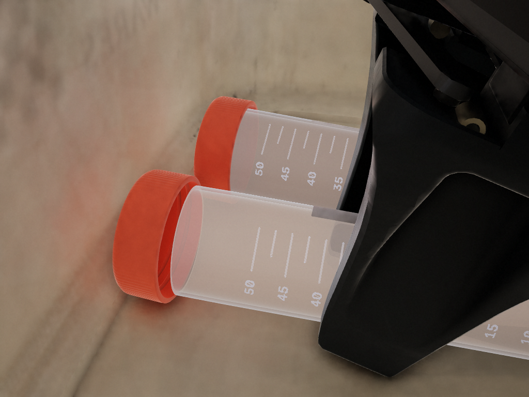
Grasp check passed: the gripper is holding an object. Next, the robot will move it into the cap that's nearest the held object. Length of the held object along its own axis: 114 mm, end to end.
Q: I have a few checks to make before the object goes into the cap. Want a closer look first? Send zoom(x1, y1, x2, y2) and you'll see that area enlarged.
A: zoom(130, 130, 370, 370)
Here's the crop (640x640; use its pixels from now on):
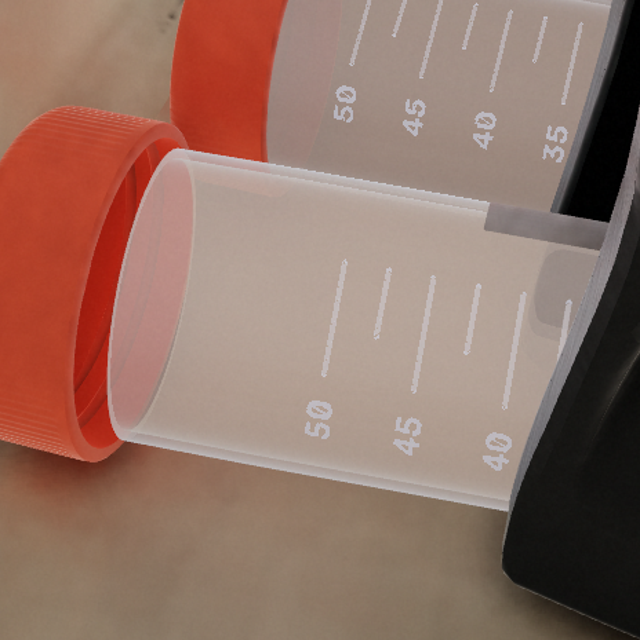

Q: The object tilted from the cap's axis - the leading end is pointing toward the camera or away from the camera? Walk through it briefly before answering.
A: If it were straight, the object would be seen about 73° from end-on
It's seen about 77° from end-on
Its tail end leans 77 - 73 = 4° away from the camera, so its leading end points toward the camera
So: Toward

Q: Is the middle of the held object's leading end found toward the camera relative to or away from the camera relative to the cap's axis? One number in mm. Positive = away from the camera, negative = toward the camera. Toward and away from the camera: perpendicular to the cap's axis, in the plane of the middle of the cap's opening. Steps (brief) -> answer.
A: Leading end at (154, 293), cap at (137, 292)
Gap along the axis ≈ 1.8 mm
Pushed straight in, it lands at (138, 290)
Its miss has a component of 0.0 px away from the camera
Scale that way ≈ 2.98 px/mm
Offset = 0.0 / 2.98 = 0.0 mm
So: 0.0
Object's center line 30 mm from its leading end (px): (447, 346)
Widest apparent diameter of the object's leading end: 297 px
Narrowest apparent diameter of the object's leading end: 70 px
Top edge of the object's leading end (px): (182, 149)
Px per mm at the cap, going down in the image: 9.9
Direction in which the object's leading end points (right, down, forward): [-0.98, -0.17, 0.12]
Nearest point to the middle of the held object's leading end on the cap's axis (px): (154, 295)
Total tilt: 4 degrees
